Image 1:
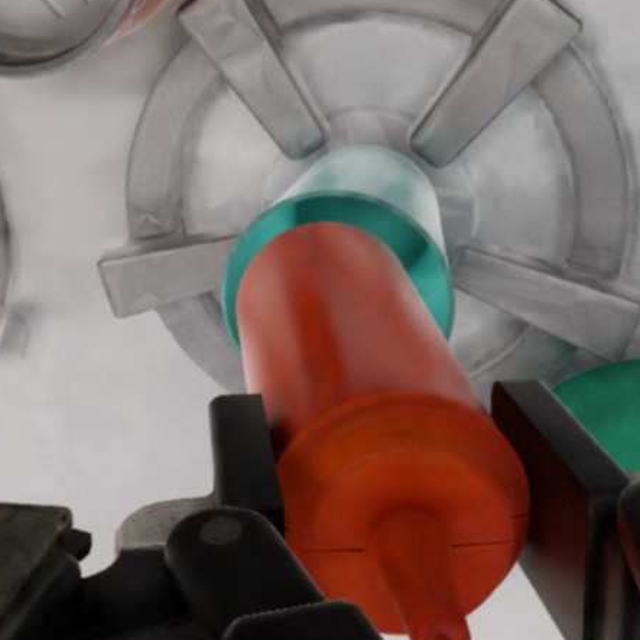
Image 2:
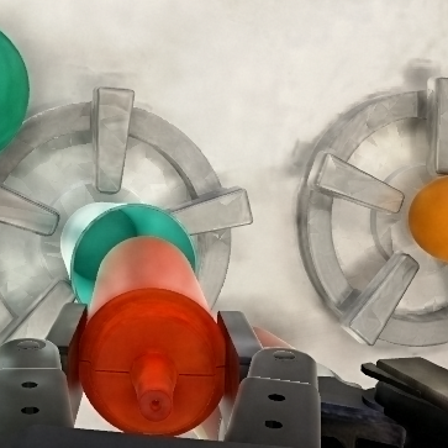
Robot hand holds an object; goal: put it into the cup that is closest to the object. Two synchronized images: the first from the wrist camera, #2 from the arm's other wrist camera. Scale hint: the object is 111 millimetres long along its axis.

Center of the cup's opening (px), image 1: (335, 303)
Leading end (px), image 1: (323, 304)
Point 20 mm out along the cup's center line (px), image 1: (323, 339)
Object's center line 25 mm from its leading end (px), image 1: (339, 350)
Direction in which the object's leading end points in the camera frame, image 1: [-0.01, -0.30, 0.95]
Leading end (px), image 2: (145, 284)
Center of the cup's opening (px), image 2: (135, 269)
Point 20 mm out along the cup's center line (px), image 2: (149, 279)
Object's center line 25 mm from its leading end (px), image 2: (146, 301)
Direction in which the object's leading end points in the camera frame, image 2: [0.07, -0.02, 1.00]
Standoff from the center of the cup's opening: 10.3 mm
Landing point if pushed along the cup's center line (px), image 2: (138, 278)
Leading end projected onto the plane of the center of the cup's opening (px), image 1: (329, 287)
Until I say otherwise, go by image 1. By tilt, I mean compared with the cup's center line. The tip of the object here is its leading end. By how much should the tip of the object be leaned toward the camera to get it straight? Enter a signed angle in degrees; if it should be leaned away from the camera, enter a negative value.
5°
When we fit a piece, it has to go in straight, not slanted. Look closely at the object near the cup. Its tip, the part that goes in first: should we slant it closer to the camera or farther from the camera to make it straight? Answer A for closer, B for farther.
A
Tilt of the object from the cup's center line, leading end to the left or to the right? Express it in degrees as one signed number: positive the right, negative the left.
-13
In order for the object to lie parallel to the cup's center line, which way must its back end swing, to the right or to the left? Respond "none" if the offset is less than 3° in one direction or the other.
Left
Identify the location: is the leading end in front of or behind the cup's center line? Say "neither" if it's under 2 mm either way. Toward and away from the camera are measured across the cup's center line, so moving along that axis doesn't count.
In front
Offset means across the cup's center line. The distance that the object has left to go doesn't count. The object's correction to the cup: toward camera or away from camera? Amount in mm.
Away from camera, 3.0 mm.
